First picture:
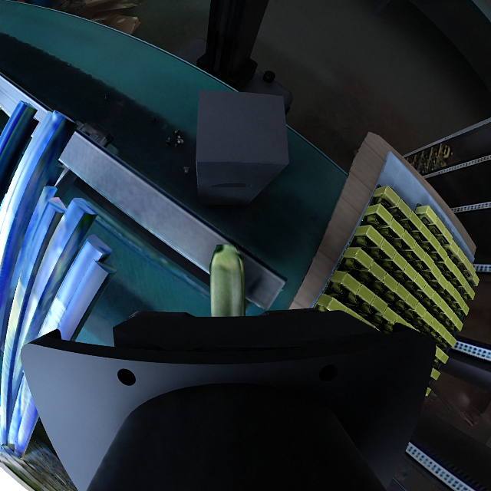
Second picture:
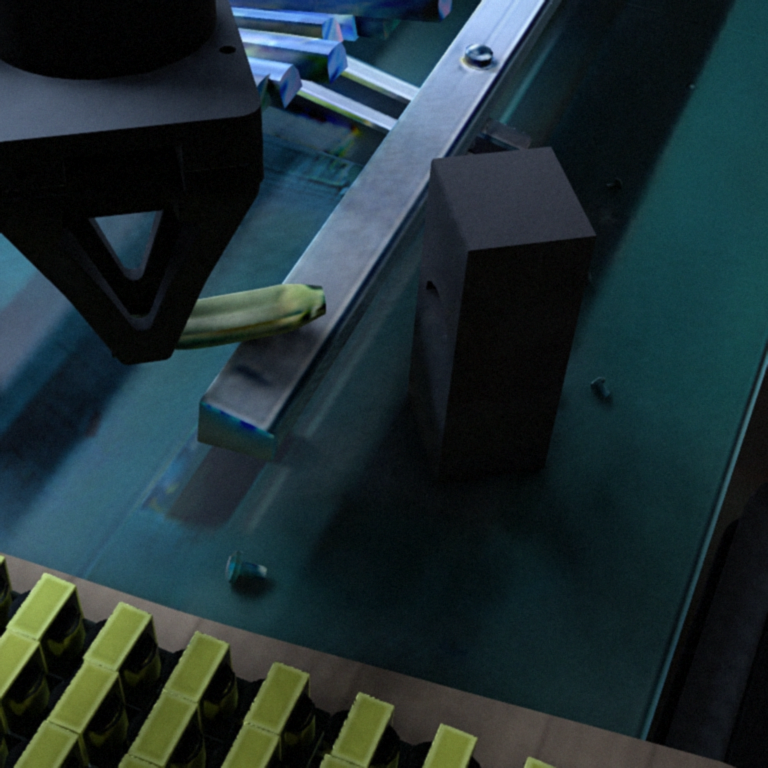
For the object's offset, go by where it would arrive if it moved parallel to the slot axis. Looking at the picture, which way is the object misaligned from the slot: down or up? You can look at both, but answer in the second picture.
Up
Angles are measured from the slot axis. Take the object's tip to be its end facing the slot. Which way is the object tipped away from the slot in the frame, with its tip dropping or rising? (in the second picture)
rising
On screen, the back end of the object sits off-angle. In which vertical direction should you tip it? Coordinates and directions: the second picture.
Up
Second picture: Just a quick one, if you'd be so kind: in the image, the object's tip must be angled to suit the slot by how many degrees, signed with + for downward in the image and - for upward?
+4°
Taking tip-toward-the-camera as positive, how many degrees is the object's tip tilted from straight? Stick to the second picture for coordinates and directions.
4 degrees
